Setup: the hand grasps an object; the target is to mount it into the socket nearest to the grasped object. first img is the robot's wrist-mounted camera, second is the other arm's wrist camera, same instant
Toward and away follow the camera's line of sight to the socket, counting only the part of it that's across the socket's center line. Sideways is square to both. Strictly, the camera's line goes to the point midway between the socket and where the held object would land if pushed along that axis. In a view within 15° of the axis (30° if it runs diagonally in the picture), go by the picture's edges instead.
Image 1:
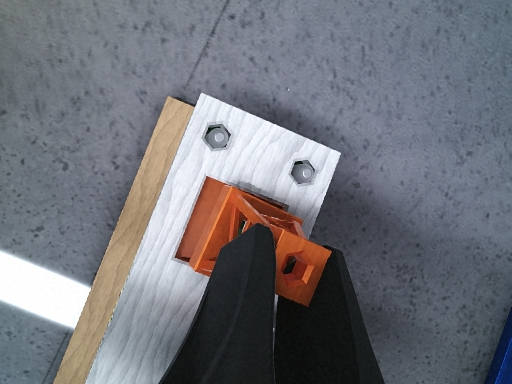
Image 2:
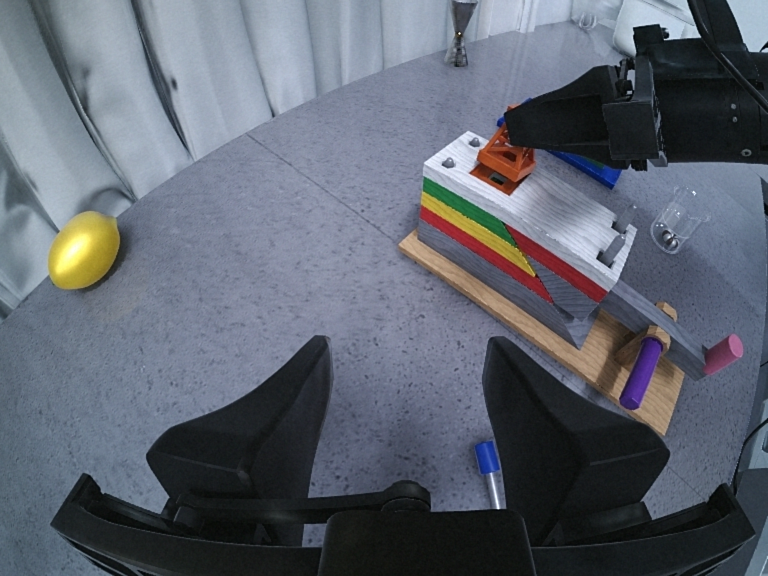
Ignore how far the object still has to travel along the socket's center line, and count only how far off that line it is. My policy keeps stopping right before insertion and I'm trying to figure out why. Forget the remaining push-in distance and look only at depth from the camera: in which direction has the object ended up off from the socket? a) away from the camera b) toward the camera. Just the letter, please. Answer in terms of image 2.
a

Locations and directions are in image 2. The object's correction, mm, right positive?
-2 mm

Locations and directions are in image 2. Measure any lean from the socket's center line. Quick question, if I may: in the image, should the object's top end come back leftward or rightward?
It should come back 4° leftward.

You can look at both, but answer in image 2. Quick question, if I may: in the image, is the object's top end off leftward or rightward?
It is off 4° rightward.

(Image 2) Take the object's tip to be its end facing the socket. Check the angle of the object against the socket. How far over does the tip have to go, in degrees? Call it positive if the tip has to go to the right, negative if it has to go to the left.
+4°

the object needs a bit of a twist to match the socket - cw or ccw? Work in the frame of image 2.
ccw

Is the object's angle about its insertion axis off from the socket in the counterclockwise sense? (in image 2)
No.

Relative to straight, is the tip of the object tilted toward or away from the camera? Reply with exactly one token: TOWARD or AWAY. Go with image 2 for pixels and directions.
TOWARD

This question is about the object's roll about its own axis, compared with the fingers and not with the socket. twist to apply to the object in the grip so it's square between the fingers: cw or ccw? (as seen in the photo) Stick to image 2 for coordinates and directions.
ccw
